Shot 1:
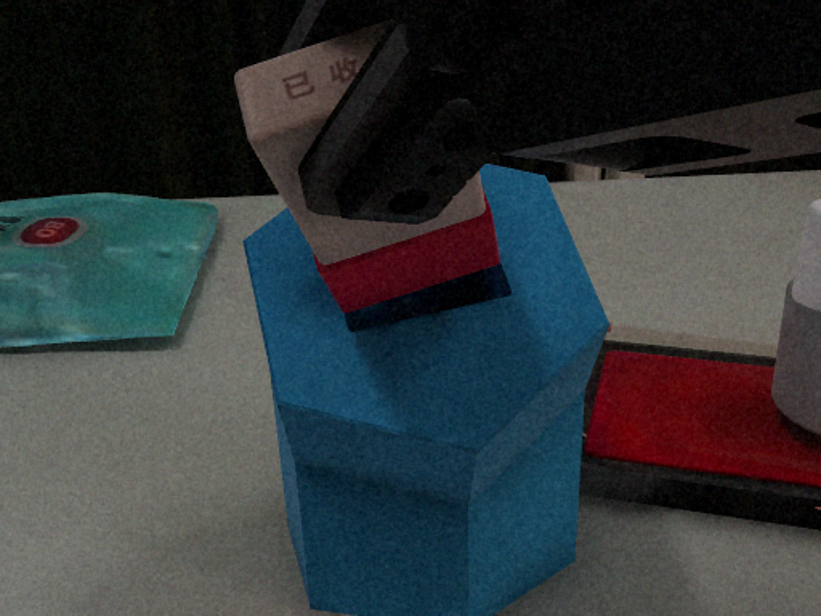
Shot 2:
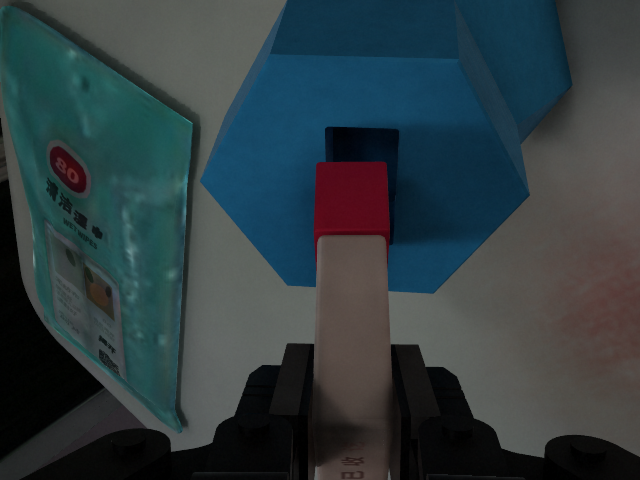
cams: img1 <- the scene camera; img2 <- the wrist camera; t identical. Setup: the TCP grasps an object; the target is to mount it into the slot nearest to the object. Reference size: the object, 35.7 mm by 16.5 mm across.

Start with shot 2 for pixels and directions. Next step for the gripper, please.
Tilt the object's tail end 5 degrees to the left and 11 degrees nearer to the camera, pivoting on its leading end. Move the object 2 mm to the right and 2 mm nearer to the camera. Then push it straight in.
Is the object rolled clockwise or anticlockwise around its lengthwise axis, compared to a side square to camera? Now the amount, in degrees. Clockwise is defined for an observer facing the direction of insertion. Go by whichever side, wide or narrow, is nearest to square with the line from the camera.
0 degrees
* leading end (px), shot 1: [412, 257]
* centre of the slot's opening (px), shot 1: [421, 280]
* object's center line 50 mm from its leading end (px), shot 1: [363, 125]
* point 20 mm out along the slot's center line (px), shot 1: [422, 228]
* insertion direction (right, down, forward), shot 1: [0.00, 0.51, 0.86]
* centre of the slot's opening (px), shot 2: [361, 189]
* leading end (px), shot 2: [351, 210]
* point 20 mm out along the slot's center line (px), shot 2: [355, 240]
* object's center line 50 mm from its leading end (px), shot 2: [352, 392]
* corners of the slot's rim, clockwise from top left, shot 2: [324, 126], [399, 128], [393, 245], [327, 242]
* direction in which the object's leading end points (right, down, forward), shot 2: [0.02, -0.79, 0.62]
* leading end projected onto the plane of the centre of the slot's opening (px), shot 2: [353, 194]
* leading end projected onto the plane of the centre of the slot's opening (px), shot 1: [412, 274]
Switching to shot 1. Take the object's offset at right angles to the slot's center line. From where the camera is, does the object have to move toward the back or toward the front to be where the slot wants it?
front
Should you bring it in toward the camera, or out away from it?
In toward the camera
